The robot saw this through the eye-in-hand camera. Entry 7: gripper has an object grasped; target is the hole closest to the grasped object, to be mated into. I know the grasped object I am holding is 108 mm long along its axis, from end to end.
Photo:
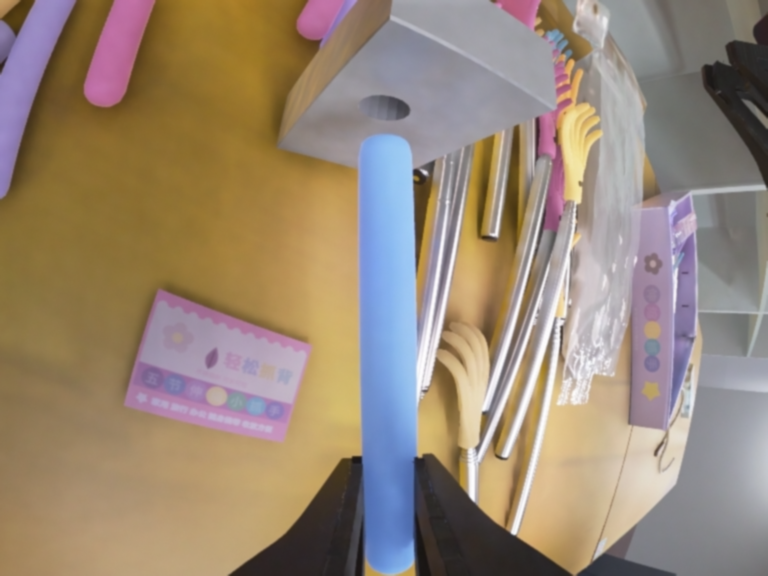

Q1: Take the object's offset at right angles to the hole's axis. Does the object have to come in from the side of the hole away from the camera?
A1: No
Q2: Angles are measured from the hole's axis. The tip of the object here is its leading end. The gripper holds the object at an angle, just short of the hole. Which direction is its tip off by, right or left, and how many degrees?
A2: Left, 7 degrees
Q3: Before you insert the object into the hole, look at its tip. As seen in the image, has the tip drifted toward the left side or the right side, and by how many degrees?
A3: The left side, 7 degrees
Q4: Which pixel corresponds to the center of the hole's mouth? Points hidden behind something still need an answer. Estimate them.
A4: (384, 108)
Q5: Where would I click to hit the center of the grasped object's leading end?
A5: (384, 143)
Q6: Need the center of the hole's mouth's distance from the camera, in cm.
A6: 10.6 cm
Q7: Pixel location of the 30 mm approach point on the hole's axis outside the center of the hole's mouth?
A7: (370, 218)
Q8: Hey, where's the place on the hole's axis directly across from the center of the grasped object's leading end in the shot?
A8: (379, 146)
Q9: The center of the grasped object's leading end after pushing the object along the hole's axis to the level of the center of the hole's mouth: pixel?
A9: (389, 104)
